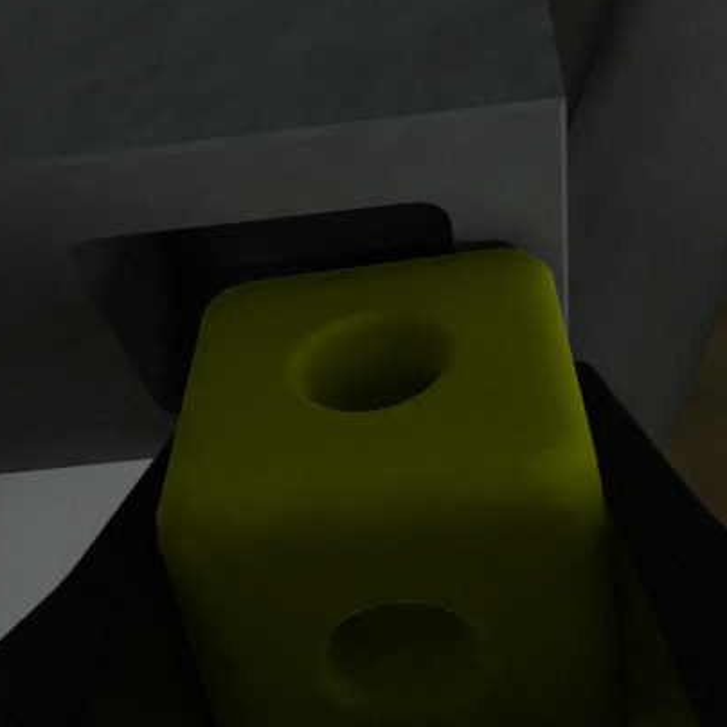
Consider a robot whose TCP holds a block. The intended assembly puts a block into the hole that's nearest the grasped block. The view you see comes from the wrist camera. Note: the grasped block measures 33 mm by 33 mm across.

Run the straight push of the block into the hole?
Not yet. Swing the block's tail end 3° to the right and 24° away from the viewer, pivoting on its leading end. Move the block 10.9 mm to the left and 4.1 mm toward the viewer. Then guide it straight in.
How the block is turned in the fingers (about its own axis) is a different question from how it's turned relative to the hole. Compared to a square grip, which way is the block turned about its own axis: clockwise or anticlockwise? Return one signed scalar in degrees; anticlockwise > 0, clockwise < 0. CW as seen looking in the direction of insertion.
2
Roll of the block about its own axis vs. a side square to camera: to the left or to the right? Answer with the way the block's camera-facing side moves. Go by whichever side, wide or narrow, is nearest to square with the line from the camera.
Left
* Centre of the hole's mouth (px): x=288, y=321
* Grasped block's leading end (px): x=397, y=390
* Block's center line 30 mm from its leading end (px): x=403, y=633
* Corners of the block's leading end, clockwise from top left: x=206, y=279, x=540, y=233, x=570, y=491, x=273, y=527
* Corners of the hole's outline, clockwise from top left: x=58, y=242, x=447, y=198, x=474, y=386, x=164, y=418
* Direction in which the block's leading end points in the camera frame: [0.00, -0.45, 0.89]
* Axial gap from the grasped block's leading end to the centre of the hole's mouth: 6.0 mm
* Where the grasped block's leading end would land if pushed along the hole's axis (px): x=394, y=338
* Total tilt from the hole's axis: 24°
